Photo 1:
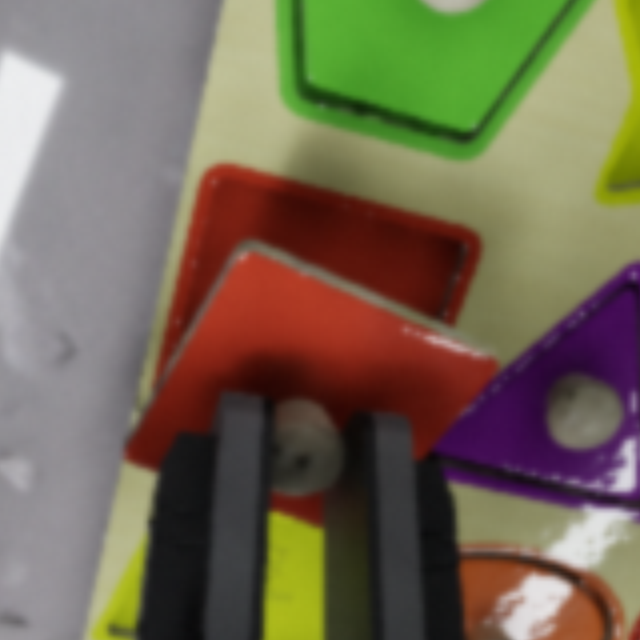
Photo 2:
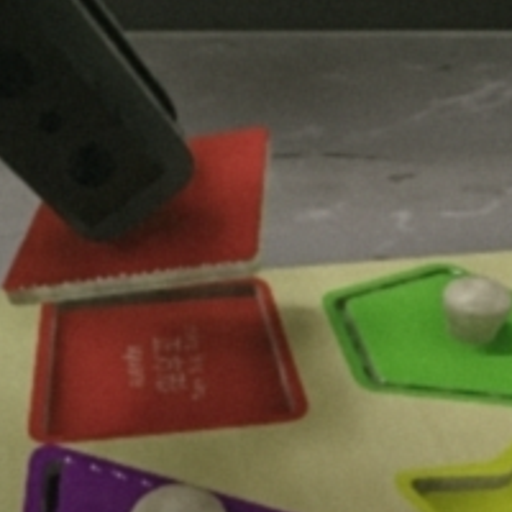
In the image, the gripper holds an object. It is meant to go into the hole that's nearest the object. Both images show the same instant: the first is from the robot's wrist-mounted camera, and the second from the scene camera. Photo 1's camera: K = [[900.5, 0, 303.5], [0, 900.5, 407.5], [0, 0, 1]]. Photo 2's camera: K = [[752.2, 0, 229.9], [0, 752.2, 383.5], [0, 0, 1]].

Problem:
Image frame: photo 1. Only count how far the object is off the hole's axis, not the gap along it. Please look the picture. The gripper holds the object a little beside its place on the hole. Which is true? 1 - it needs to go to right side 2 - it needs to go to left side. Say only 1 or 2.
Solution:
1

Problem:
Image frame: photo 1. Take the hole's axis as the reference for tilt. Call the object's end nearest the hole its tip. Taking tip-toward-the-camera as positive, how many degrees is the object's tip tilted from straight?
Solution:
13 degrees

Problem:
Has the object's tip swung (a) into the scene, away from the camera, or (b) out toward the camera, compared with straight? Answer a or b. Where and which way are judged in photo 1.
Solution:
b

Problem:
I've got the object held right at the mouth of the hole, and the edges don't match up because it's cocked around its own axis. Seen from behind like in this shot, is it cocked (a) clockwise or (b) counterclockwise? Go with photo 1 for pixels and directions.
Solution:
a
